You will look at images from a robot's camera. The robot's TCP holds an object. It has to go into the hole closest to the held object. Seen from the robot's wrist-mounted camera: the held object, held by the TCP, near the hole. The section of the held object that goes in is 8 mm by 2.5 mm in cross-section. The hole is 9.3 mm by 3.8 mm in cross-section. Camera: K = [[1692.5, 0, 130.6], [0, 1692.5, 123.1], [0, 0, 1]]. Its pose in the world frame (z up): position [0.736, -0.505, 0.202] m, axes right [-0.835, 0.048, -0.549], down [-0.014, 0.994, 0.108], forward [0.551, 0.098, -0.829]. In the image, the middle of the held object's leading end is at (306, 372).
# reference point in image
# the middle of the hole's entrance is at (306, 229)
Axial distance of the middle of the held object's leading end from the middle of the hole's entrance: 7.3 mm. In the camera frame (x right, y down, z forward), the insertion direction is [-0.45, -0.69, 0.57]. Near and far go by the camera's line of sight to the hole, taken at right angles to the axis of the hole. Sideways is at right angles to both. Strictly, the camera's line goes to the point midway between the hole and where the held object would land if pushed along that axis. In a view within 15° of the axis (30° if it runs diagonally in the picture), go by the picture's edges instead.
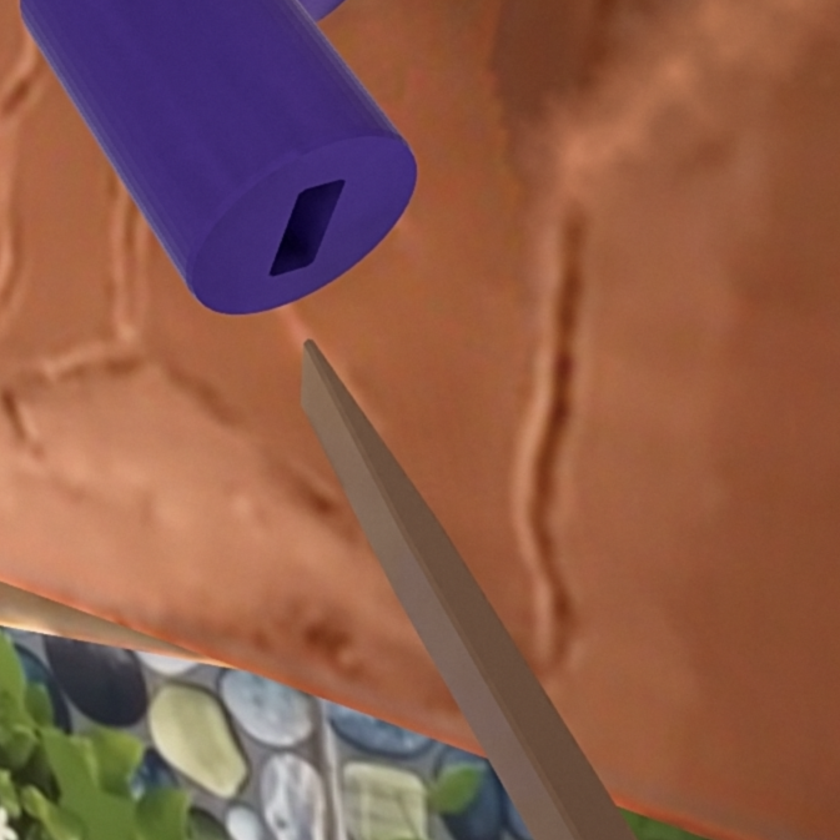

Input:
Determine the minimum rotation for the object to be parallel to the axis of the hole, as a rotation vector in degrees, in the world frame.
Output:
[-3, -3, -1]
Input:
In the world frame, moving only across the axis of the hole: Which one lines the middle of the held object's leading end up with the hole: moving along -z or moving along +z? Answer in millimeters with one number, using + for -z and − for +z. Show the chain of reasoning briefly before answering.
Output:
Move right ≈ 5.4 mm, along [-0.70, -0.52, -0.49]
Move to the far side ≈ -3.4 mm, along [0.17, 0.55, -0.82]
z: 5.4 × -0.49 + -3.4 × -0.82 = 0.1 mm
=> -0.1
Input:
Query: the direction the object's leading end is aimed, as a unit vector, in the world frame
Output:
[0.68, -0.63, -0.38]
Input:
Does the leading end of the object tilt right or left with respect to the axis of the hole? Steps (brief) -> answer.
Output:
Leading end at (306, 372)
30 mm back along its center line: (547, 779)
If it were straight, that would be at (569, 776)
The difference has a component of 18.5 px left
At about 17.52 px/mm, that's 18.5 / 17.52 = 1.1 mm
Its rear end leans asin(1.1 / 30) = 2° that way, so its leading end points right
=> right
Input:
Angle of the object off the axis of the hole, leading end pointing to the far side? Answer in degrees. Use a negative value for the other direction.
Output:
4
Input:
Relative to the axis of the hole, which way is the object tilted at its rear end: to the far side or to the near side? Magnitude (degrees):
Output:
4° to the near side
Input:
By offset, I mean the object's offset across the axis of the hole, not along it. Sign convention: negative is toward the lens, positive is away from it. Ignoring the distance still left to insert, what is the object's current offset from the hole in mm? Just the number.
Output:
3.4
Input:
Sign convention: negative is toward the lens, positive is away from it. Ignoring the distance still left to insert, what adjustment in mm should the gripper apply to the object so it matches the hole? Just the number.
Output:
-3.4
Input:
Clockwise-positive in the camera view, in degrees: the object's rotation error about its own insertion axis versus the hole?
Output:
-13°
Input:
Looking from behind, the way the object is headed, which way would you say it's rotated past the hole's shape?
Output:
Counterclockwise.
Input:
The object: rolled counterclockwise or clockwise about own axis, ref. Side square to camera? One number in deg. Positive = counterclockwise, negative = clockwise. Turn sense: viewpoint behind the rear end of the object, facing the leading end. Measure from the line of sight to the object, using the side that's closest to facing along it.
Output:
-18
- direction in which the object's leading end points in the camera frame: [-0.39, -0.67, 0.63]
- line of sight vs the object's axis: 61°
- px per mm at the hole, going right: 14.6
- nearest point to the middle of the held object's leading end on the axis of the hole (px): (362, 309)
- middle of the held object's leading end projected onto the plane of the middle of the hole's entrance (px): (253, 291)
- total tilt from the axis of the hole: 5°
